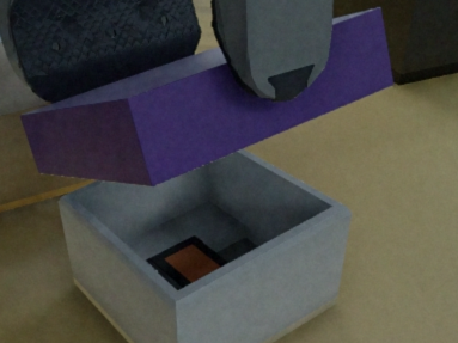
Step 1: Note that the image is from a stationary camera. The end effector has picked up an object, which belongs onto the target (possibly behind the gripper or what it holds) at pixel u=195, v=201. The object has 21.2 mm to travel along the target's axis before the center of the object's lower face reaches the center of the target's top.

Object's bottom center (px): (195, 135)
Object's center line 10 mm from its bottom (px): (185, 97)
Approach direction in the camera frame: [0.13, 0.76, 0.63]
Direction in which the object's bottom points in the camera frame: [0.30, 0.91, 0.28]
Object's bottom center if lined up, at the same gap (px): (193, 134)
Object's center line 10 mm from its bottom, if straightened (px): (194, 99)
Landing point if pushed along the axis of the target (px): (197, 201)
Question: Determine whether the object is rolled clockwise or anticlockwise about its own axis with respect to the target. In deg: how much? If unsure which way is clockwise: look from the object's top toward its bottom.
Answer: 1° clockwise
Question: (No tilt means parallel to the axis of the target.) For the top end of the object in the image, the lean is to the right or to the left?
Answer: left
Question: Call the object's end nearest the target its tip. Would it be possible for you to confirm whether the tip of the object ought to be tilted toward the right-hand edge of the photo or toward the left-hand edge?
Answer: It ought to be tilted toward the left-hand edge.
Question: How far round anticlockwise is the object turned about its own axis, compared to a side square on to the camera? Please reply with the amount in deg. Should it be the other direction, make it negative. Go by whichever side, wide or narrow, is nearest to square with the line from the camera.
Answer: 32
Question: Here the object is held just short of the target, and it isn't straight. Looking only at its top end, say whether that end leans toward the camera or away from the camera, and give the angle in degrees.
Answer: Away from the camera, 21°
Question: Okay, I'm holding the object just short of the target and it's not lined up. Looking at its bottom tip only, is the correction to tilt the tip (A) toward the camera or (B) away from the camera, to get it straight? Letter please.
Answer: B
